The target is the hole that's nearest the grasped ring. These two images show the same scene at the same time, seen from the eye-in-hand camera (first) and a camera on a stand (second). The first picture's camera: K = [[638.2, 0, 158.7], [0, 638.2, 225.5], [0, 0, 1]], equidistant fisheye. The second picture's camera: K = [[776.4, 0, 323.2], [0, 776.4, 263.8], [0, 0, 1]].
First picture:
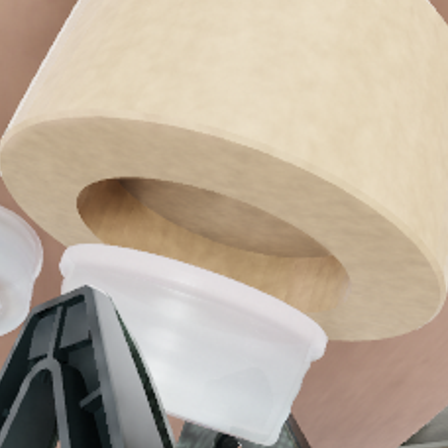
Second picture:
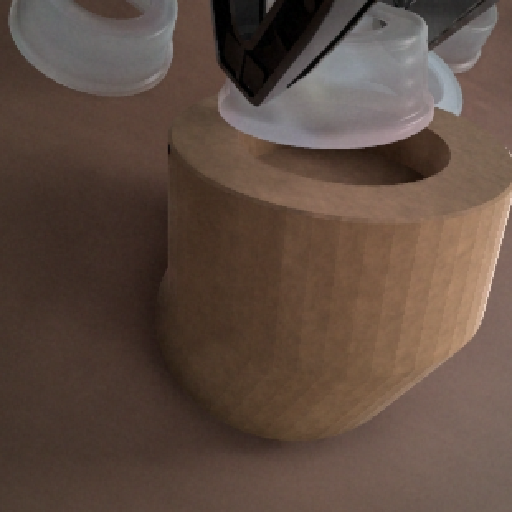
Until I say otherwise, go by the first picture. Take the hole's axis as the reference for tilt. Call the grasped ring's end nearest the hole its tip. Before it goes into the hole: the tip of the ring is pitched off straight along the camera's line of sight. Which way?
Toward the lens
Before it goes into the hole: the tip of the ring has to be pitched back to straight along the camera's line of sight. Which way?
Away from the lens
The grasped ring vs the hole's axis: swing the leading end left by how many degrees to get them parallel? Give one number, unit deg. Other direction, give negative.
-1
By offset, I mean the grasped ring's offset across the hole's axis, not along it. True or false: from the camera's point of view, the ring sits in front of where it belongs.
False
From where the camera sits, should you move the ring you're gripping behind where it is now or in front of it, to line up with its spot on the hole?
In front
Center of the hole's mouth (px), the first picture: (210, 255)
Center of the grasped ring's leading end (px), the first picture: (194, 300)
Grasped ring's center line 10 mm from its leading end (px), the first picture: (173, 359)
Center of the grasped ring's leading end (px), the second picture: (326, 107)
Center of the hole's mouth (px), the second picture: (344, 139)
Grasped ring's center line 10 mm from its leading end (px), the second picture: (327, 59)
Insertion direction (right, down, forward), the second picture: [-0.10, 0.86, 0.51]
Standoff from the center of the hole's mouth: 6.6 mm
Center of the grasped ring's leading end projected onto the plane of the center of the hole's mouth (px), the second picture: (322, 137)
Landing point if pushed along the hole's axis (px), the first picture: (207, 264)
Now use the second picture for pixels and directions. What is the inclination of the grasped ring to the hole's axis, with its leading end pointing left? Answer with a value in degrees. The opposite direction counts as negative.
-4
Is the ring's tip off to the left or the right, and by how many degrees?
The right, 4°
